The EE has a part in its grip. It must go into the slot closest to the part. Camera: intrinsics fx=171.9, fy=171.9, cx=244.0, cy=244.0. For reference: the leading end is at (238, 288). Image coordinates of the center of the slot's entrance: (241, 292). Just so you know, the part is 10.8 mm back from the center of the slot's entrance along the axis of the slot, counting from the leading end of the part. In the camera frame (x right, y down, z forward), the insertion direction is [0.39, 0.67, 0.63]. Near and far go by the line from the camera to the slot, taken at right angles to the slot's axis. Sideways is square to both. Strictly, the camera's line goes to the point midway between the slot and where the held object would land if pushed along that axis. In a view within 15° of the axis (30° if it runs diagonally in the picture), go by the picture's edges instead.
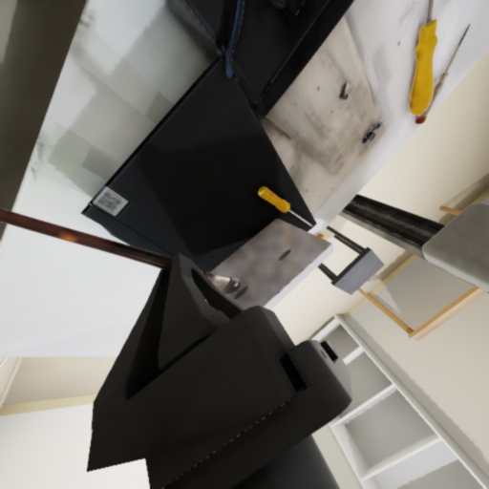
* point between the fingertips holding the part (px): (177, 261)
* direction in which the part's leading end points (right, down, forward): [0.43, 0.37, 0.82]
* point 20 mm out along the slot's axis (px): (234, 284)
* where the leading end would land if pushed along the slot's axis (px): (242, 293)
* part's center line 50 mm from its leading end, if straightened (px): (217, 262)
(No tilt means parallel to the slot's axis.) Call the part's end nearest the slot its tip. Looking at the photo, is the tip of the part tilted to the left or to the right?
To the right.
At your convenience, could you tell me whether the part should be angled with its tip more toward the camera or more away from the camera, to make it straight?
Toward
